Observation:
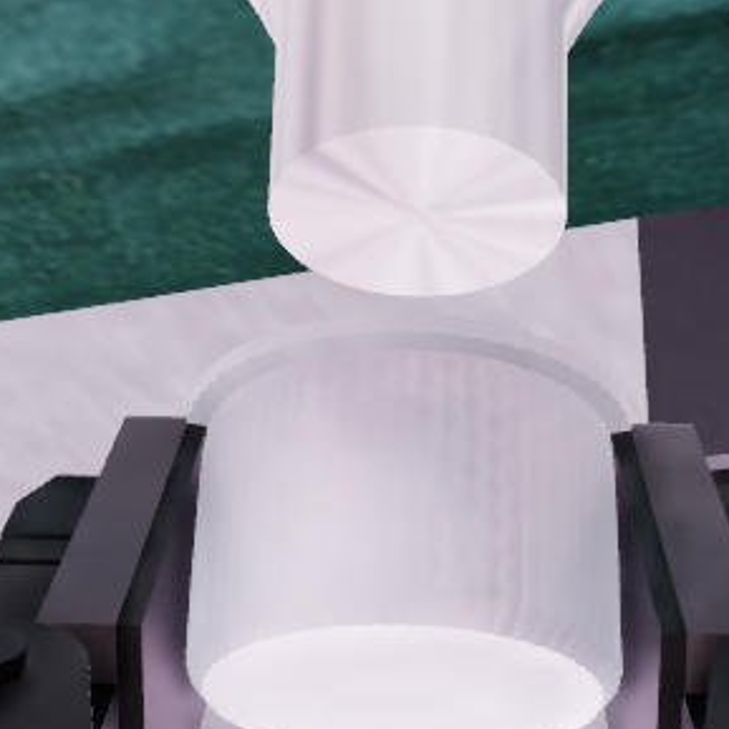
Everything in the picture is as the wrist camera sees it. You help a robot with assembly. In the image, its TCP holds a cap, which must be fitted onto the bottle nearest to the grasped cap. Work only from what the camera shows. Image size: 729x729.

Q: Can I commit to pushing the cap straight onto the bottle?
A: No. Move the cap 4.8 mm to the far side. Then slide it straight on.
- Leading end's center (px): (409, 422)
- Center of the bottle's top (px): (417, 217)
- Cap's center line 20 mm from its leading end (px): (403, 670)
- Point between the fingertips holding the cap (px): (406, 566)
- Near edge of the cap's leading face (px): (411, 312)
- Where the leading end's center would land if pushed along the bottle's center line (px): (415, 186)
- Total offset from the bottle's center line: 4.8 mm
